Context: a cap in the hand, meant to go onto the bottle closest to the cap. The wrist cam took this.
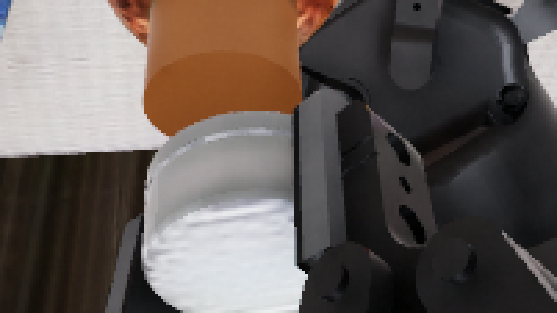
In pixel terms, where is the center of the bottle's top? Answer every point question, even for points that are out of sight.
[223, 104]
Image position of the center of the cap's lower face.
[252, 182]
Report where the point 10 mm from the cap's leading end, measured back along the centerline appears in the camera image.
[253, 225]
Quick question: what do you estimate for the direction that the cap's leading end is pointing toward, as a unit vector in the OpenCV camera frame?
[-0.07, -0.65, 0.75]
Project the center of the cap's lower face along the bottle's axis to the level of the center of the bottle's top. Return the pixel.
[248, 102]
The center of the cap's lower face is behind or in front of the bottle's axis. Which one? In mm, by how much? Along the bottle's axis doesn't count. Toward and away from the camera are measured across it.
In front, 0.2 mm
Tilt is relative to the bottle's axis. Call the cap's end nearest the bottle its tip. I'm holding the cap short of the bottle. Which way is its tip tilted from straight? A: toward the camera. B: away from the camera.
B
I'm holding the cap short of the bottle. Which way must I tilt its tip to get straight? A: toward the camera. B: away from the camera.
A
